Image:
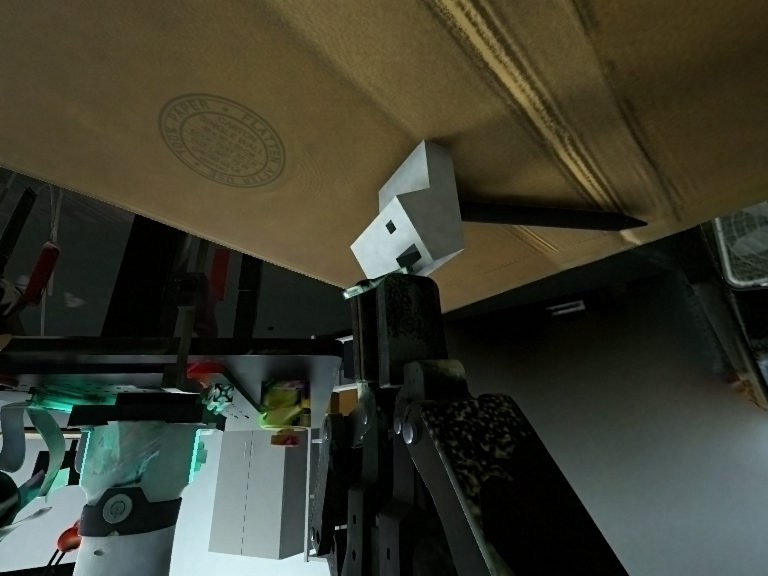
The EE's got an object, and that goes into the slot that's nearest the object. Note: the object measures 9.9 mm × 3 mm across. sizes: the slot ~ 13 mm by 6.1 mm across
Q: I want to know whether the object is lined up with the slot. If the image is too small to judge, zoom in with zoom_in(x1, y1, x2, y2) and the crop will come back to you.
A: zoom_in(330, 220, 460, 350)
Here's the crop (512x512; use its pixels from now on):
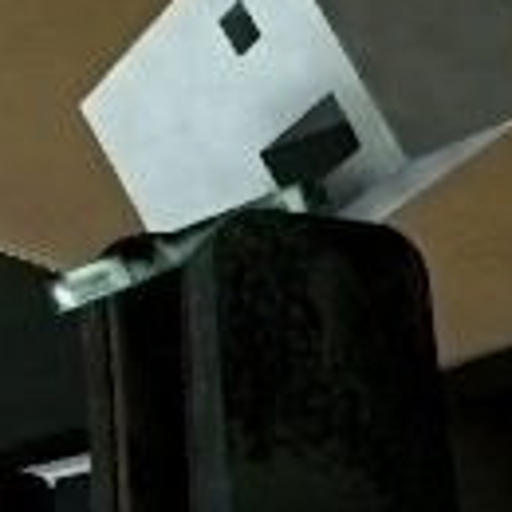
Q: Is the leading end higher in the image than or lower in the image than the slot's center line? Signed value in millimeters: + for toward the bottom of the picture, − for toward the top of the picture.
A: 4.0
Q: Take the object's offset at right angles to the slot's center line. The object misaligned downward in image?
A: Yes
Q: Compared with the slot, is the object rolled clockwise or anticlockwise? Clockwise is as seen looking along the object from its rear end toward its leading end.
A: Clockwise
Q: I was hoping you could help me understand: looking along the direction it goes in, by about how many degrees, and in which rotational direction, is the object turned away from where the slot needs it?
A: 11° clockwise
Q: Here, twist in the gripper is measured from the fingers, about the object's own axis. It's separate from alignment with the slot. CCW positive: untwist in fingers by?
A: +11°
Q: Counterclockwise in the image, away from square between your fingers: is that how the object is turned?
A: No
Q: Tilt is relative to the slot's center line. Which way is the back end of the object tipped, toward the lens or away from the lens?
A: Away from the lens
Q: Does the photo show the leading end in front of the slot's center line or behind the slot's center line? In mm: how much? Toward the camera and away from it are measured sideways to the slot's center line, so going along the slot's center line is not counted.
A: 0.3 mm in front
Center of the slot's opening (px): (309, 150)
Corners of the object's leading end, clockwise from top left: (263, 196), (319, 173), (331, 204), (275, 225)
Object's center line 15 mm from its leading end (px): (170, 251)
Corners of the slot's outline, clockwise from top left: (258, 153), (331, 90), (363, 146), (288, 205)
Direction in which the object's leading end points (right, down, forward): [0.78, -0.33, 0.53]
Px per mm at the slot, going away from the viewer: 7.2
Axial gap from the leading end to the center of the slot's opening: 4.1 mm
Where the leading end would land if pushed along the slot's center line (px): (325, 188)
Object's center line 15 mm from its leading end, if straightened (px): (179, 247)
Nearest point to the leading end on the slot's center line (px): (279, 161)
